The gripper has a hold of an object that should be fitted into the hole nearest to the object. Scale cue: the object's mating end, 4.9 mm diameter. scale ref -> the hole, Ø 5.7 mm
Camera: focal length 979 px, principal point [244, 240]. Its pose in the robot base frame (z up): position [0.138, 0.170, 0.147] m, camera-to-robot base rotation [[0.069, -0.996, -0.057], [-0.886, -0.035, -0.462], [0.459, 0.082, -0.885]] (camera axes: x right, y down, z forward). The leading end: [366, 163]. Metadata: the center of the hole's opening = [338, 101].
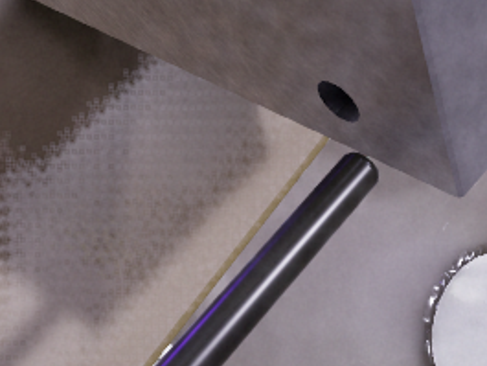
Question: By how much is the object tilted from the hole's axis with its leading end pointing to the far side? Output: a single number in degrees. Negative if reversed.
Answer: -1
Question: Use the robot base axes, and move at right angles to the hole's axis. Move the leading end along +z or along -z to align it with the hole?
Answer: -z
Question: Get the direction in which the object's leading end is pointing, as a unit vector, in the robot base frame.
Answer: [0.75, -0.67, 0.00]
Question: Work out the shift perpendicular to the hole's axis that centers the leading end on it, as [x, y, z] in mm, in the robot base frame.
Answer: [4.1, 4.4, -2.5]
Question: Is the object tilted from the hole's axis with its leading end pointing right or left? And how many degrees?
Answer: Left, 1°
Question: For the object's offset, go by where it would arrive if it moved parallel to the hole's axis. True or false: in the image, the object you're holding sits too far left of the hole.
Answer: False
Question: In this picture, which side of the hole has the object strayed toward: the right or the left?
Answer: It has strayed toward the right.
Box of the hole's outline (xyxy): [317, 81, 359, 122]
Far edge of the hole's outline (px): [330, 111]
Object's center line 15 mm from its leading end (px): [275, 267]
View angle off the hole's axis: 64°
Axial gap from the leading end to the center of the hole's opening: 3 mm
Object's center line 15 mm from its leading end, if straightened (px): [272, 264]
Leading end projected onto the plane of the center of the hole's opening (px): [383, 144]
